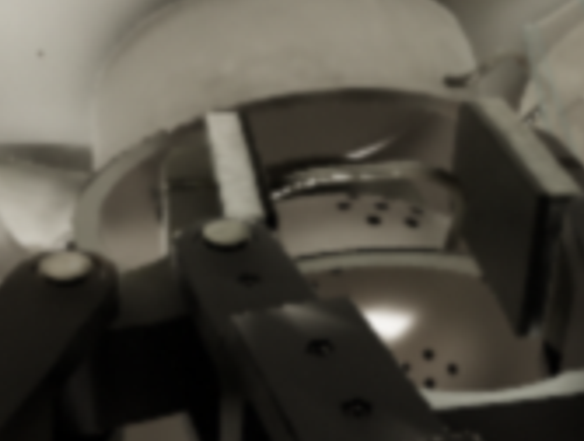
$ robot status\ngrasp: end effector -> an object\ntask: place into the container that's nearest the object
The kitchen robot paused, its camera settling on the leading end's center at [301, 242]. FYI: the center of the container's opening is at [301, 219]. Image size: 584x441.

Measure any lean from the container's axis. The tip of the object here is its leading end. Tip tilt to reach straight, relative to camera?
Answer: 11° toward the camera.

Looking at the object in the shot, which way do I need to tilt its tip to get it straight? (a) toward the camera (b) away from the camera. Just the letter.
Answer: a

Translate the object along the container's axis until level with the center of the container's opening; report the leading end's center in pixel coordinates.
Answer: [298, 219]

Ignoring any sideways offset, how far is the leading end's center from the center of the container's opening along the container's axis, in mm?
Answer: 5.6 mm

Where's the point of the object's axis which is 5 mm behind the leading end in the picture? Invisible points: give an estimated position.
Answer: [304, 260]

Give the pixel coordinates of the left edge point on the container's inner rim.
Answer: [98, 247]

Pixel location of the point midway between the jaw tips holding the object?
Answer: [348, 162]
